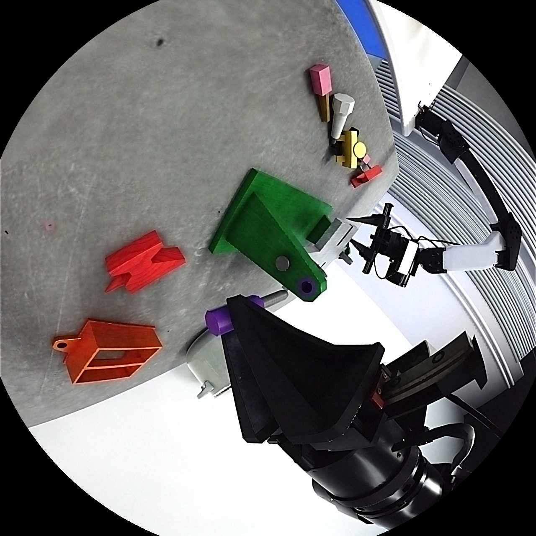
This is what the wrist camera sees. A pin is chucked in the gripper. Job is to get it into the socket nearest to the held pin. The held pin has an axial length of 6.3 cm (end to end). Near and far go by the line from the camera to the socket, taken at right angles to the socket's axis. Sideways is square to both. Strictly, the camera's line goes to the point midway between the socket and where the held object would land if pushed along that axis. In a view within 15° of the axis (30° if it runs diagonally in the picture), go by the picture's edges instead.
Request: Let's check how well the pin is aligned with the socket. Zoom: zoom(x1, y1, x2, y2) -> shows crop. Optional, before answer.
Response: zoom(240, 250, 340, 350)
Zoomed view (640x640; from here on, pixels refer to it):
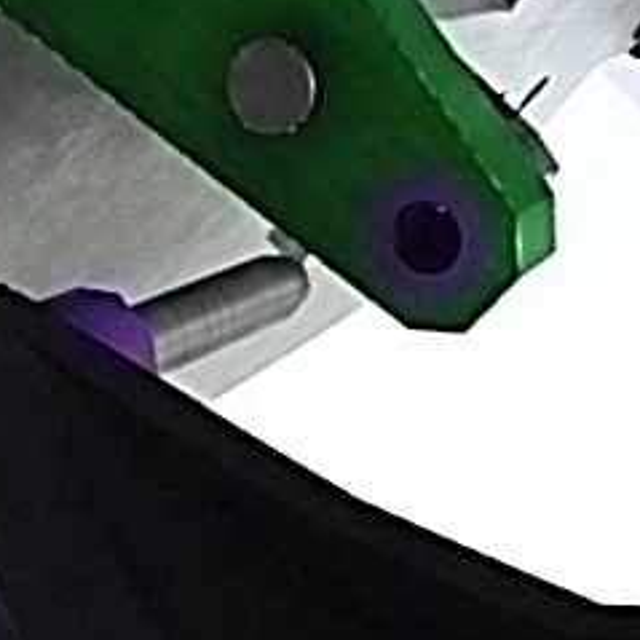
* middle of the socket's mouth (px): (426, 237)
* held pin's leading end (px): (291, 279)
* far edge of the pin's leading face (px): (272, 289)
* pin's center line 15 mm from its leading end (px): (204, 317)
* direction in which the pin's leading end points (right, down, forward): [0.68, -0.17, 0.71]
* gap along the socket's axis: 31.4 mm
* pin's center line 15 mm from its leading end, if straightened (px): (218, 313)
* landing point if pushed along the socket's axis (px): (408, 224)

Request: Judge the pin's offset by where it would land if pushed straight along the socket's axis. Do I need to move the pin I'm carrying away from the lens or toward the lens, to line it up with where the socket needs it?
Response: I need to move it toward the lens.

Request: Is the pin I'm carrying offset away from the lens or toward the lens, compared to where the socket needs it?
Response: It's offset away from the lens.

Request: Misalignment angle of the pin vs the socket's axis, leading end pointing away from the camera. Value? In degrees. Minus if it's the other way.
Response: -8
